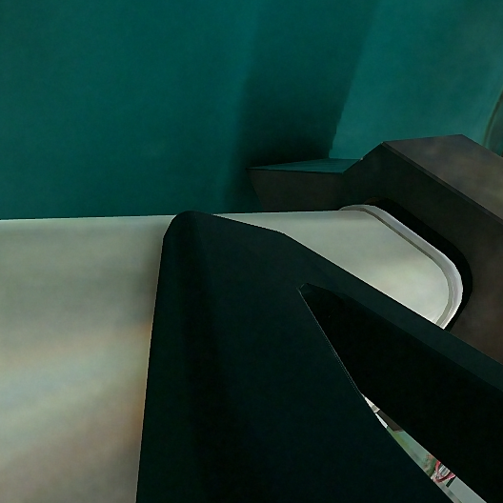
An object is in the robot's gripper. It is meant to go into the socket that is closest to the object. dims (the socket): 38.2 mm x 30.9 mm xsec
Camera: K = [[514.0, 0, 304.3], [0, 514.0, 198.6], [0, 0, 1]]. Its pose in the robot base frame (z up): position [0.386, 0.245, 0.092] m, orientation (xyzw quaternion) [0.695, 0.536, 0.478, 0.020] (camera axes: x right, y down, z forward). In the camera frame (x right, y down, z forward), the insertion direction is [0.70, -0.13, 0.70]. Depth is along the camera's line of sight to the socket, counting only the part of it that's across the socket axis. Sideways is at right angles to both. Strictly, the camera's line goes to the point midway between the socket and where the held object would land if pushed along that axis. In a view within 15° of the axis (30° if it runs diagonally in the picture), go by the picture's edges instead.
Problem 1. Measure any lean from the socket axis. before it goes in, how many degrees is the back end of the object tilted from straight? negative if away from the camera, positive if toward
+17°

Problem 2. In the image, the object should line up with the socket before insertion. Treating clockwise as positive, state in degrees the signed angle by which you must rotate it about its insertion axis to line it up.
-2°

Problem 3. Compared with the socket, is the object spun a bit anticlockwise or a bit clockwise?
clockwise

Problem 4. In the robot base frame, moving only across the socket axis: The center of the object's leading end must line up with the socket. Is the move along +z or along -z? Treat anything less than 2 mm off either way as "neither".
neither

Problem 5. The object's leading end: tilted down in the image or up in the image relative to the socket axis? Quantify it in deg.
1 degree down

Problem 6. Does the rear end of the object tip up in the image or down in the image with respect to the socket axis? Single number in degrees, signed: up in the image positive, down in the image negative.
1

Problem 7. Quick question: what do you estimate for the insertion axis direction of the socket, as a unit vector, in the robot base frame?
[0.36, 0.93, 0.00]

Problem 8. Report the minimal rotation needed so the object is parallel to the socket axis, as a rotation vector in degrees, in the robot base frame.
[7, -3, 15]

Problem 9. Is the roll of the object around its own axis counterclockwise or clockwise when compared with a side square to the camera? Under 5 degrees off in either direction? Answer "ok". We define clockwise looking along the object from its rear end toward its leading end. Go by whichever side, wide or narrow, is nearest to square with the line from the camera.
Counterclockwise

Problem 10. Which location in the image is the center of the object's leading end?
(367, 304)

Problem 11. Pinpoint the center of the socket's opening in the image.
(387, 293)

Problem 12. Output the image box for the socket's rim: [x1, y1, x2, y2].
[323, 196, 470, 387]

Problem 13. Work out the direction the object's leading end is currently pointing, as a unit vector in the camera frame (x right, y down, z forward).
[0.51, 0.01, 0.86]

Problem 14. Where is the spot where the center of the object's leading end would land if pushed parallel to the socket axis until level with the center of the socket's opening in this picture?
(388, 295)
